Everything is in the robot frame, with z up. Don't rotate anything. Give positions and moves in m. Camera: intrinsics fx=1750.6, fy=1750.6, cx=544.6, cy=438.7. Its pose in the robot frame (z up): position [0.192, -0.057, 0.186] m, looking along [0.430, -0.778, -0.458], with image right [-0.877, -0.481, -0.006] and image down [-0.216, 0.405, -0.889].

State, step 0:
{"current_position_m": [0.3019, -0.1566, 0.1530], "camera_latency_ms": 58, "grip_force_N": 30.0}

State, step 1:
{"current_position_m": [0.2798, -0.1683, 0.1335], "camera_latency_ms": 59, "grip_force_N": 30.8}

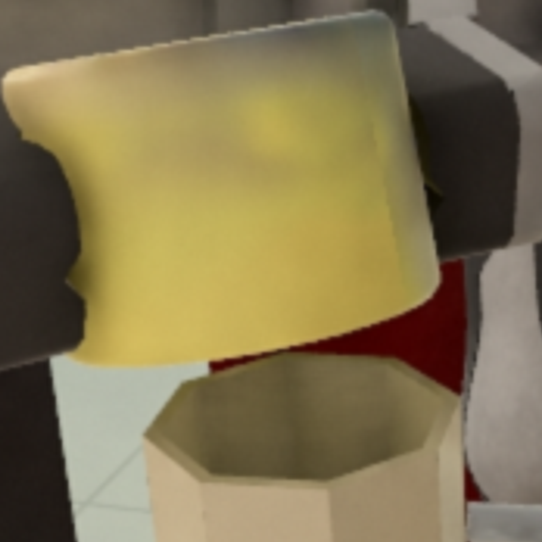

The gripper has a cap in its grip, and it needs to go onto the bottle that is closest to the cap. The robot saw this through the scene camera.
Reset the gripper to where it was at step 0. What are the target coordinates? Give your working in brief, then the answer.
Now at [0.2798, -0.1683, 0.1335]
Move by [0.0221, 0.0117, 0.0195]
x: 0.2798 + 0.0221 = 0.3019
y: -0.1683 + 0.0117 = -0.1566
z: 0.1335 + 0.0195 = 0.1530
=> [0.3019, -0.1566, 0.1530]
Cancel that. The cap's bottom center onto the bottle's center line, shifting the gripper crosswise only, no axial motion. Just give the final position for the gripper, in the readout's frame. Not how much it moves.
[0.2743, -0.1673, 0.1335]
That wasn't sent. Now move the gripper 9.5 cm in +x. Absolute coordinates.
[0.3748, -0.1683, 0.1335]
